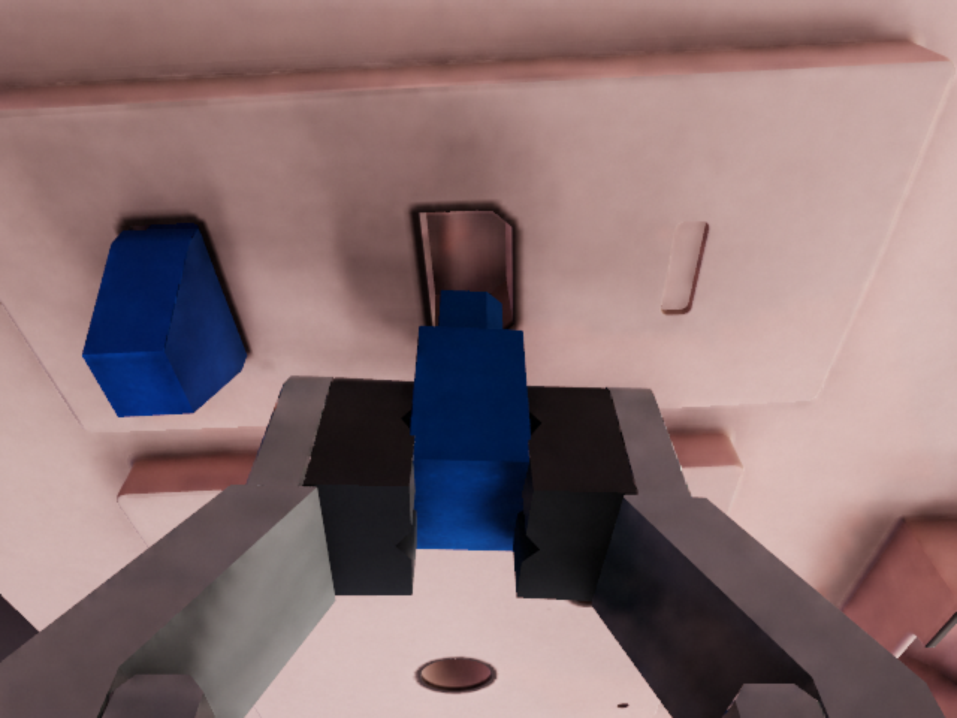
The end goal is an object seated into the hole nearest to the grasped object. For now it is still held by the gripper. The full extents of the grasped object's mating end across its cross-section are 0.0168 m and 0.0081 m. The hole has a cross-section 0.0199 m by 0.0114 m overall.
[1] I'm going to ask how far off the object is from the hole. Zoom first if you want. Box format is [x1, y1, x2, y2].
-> [260, 130, 750, 620]
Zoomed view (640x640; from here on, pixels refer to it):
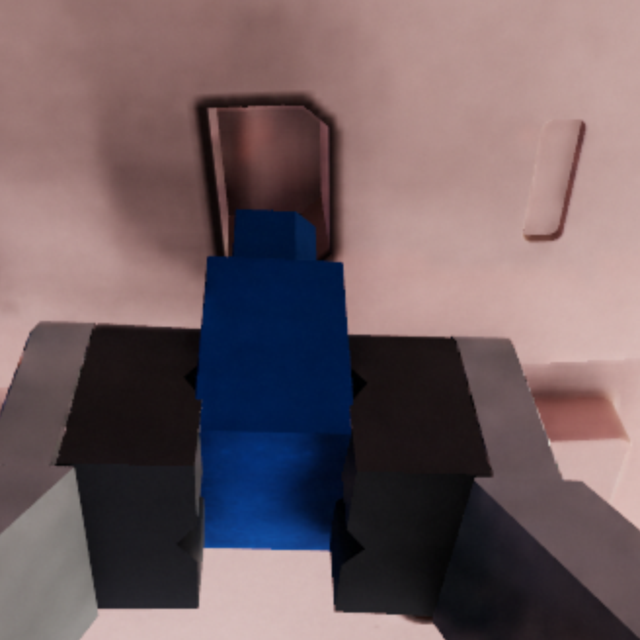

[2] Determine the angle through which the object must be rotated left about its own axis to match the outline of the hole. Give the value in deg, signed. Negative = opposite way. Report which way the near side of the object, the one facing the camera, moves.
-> 5

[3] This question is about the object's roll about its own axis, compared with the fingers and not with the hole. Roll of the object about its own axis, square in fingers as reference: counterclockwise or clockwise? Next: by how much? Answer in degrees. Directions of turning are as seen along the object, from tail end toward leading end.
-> 0 degrees

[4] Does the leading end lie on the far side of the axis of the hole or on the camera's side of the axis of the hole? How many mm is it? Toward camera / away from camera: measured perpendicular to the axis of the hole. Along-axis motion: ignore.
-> 6.6 mm to the far side

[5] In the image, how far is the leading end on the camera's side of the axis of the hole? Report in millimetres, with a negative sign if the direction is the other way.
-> -6.6

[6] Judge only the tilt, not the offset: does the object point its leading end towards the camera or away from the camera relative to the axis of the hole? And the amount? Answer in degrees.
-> 10 degrees towards

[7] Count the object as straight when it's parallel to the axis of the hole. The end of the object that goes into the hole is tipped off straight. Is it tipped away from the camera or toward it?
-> toward

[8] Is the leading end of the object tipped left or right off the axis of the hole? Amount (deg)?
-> 2 degrees right

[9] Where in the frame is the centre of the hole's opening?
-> (273, 197)

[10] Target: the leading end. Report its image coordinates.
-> (273, 268)

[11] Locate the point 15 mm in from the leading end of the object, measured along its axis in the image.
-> (271, 390)

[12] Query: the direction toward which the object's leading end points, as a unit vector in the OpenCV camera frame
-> [0.01, -0.77, 0.64]

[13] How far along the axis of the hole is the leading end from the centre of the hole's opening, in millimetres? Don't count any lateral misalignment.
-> 3.2 mm

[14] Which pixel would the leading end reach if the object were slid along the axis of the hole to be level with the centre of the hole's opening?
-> (273, 250)

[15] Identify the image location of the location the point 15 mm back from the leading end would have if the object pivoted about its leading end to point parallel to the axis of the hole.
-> (276, 371)
